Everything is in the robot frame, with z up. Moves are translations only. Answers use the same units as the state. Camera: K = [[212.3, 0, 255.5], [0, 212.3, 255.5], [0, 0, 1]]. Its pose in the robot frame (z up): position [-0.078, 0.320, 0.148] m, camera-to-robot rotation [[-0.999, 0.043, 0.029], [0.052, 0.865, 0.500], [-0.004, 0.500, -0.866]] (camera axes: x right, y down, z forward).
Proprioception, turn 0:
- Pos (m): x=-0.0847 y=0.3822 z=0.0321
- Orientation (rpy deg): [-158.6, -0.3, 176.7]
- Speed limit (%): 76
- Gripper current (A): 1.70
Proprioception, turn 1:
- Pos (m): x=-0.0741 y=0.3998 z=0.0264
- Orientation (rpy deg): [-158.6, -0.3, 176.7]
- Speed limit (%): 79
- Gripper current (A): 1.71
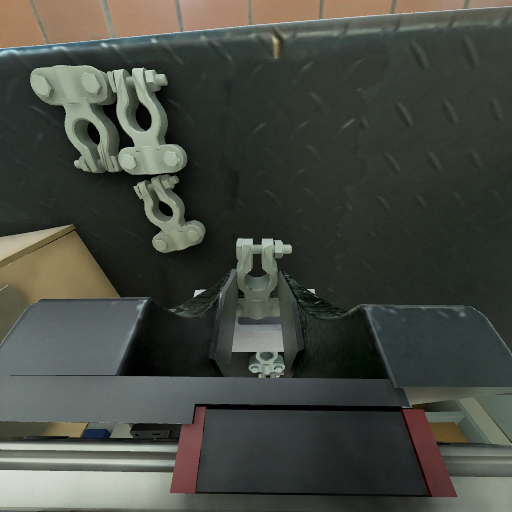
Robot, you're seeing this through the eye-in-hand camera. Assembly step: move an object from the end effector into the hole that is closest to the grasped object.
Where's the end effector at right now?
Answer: x=-0.0741 y=0.3998 z=0.0264
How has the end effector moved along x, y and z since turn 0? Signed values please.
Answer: x=0.0106 y=0.0176 z=-0.0057
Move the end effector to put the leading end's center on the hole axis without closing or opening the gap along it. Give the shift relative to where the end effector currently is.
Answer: x=-0.0075 y=0.0001 z=-0.0008
